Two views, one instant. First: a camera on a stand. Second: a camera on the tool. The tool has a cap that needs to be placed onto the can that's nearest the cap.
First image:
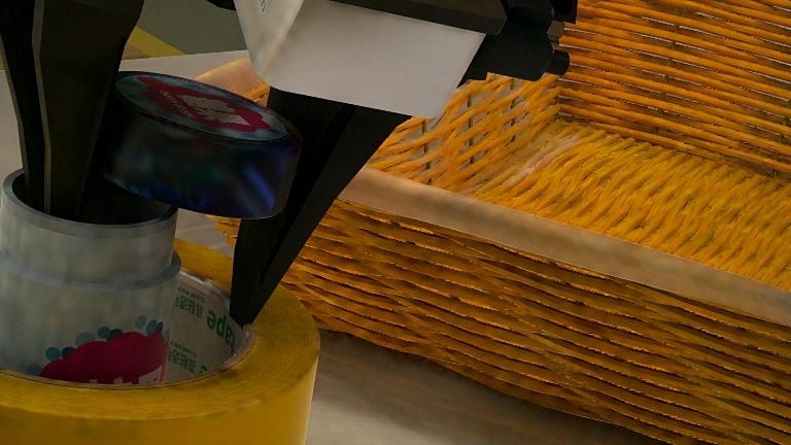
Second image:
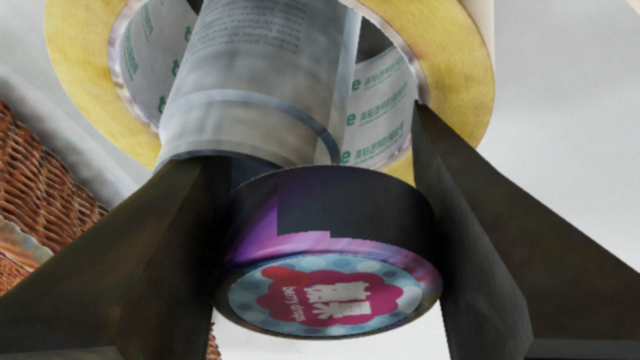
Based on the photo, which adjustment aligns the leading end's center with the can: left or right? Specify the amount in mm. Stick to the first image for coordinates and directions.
left, 19.7 mm
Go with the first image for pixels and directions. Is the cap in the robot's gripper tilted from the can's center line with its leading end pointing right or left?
left
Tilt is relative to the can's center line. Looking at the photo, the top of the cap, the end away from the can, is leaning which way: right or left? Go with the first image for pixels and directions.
right
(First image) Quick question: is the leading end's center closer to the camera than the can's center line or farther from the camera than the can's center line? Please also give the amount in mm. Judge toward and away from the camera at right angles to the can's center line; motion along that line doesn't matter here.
farther, 6.0 mm
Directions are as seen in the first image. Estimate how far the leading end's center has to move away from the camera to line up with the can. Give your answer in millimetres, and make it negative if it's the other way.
-6.0
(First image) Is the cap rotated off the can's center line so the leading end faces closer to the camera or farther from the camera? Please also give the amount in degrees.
closer, 4 deg
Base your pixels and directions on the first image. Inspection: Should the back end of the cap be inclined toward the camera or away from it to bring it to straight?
The back end should be inclined 4° toward the camera.
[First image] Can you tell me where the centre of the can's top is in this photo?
[91, 194]
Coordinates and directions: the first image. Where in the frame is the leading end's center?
[181, 177]
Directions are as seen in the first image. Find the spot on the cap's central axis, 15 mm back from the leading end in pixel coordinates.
[199, 116]
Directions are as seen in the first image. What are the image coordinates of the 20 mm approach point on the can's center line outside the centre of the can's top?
[101, 111]
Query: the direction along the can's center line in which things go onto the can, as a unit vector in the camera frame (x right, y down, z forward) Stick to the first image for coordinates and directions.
[-0.16, 0.92, 0.36]
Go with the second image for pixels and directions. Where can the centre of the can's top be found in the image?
[237, 201]
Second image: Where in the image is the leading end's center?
[323, 228]
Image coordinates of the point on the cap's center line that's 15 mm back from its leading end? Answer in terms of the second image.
[325, 291]
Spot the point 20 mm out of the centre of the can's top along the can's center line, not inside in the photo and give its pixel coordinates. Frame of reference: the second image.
[217, 281]
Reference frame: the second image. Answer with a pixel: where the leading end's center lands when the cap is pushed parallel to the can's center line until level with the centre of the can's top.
[326, 211]
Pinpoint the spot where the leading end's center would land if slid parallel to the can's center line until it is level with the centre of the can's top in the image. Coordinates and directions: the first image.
[178, 195]
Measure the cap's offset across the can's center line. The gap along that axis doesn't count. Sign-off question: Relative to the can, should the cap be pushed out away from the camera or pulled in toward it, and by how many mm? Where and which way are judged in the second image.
Out away from the camera, 3.5 mm
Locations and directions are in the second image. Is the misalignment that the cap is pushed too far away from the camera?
No
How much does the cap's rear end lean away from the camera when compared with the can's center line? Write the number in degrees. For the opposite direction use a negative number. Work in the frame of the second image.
-3
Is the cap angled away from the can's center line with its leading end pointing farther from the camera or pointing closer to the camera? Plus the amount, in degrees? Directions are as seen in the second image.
farther, 3 deg
